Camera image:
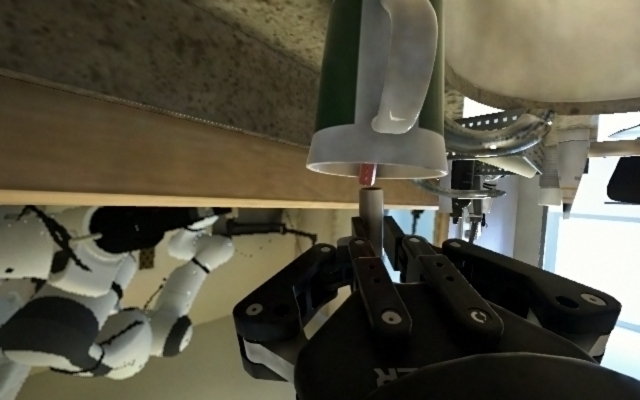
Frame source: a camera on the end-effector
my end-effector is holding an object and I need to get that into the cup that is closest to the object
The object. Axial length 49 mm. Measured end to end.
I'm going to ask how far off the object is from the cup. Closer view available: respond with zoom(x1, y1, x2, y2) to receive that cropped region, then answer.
zoom(260, 100, 480, 320)
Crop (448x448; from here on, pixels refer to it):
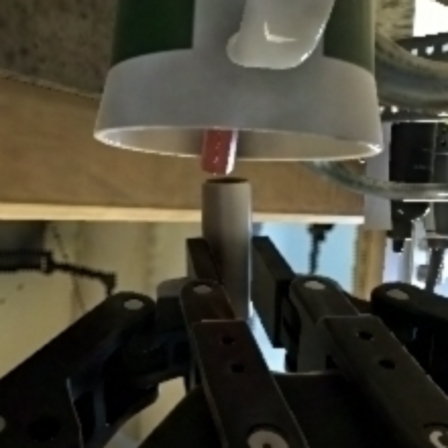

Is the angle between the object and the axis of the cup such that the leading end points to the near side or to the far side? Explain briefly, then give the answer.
If it were straight, the object would be seen about 88° from end-on
It's seen about 97° from end-on
Its rear end leans 97 - 88 = 9° to the far side, so its leading end points to the near side
Answer: near side

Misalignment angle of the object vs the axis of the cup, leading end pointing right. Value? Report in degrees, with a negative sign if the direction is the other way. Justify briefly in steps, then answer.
Leading end at (226, 180)
30 mm back along its center line: (227, 265)
If it were straight, that would be at (220, 268)
The difference has a component of 6.9 px right
At about 2.96 px/mm, that's 6.9 / 2.96 = 2.3 mm
Its rear end leans asin(2.3 / 30) = 4° that way, so its leading end points left
Answer: -4
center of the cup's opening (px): (229, 146)
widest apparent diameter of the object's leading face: 51 px
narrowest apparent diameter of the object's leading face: 6 px
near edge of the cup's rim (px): (230, 128)
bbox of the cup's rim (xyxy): [102, 128, 371, 159]
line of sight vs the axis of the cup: 84°
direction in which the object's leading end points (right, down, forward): [-0.05, -0.98, -0.17]
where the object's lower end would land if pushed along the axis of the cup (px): (228, 146)
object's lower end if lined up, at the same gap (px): (226, 180)
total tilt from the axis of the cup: 11°
